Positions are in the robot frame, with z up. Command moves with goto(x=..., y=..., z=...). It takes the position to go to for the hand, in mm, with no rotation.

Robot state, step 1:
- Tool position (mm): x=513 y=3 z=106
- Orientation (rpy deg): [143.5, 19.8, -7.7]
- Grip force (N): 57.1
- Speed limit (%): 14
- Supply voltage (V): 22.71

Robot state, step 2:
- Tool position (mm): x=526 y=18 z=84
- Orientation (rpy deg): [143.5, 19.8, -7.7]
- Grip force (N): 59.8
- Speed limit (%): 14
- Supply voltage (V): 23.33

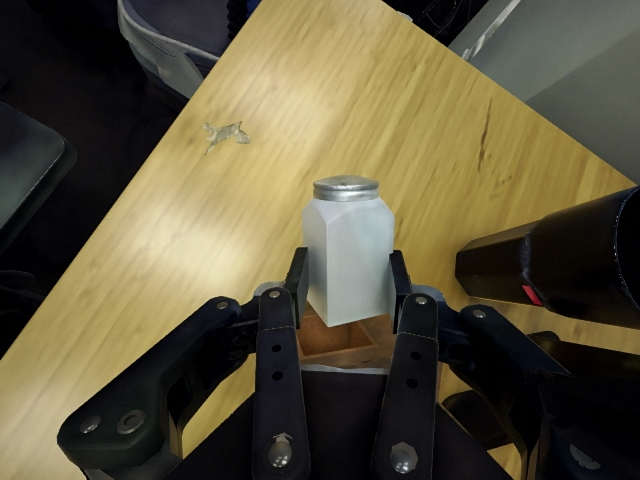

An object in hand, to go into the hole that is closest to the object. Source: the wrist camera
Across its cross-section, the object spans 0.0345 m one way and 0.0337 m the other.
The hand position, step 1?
x=513 y=3 z=106
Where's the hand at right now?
x=526 y=18 z=84
